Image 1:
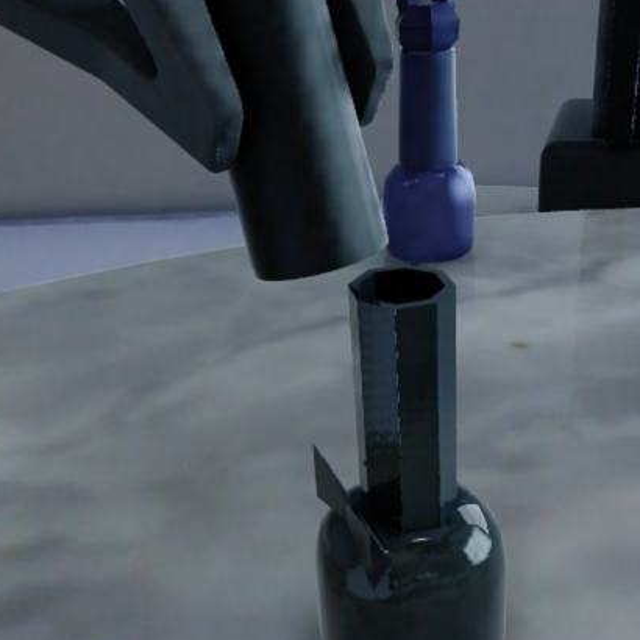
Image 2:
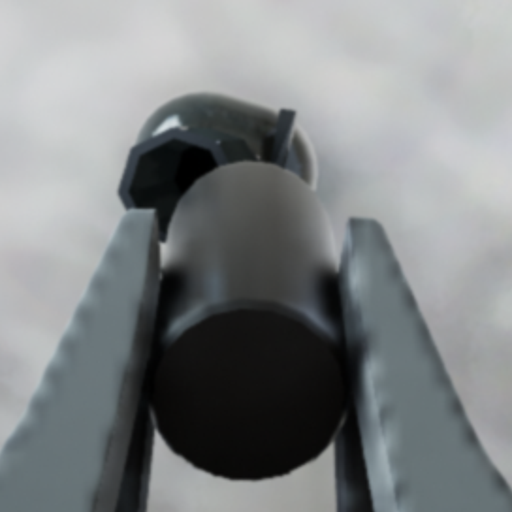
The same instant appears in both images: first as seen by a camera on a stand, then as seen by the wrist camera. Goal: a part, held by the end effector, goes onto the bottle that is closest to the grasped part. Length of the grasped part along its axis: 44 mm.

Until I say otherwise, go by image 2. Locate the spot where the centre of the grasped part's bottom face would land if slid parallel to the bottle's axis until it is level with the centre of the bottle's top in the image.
(253, 235)
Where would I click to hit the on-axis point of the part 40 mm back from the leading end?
(249, 377)
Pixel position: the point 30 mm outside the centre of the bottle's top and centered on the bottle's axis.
(135, 200)
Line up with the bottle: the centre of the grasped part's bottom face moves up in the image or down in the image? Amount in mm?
up, 6 mm
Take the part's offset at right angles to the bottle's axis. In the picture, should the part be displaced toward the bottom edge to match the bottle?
No
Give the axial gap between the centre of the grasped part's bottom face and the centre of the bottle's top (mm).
5 mm
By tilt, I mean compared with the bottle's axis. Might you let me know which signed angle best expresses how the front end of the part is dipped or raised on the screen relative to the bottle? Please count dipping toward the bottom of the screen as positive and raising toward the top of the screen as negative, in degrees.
-14°
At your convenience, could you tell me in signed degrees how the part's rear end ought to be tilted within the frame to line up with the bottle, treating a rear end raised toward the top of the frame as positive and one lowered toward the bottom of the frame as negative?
+14°
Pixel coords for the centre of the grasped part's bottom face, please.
(250, 239)
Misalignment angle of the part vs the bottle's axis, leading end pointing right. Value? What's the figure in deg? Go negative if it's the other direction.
-4
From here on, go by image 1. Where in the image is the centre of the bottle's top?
(400, 285)
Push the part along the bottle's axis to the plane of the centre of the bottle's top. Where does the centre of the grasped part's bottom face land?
(322, 288)
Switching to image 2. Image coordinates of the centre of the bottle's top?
(178, 188)
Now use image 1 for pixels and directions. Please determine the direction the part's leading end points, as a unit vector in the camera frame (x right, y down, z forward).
[0.27, 0.93, 0.25]
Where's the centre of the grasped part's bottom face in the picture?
(320, 257)
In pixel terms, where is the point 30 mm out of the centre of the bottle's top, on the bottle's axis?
(395, 84)
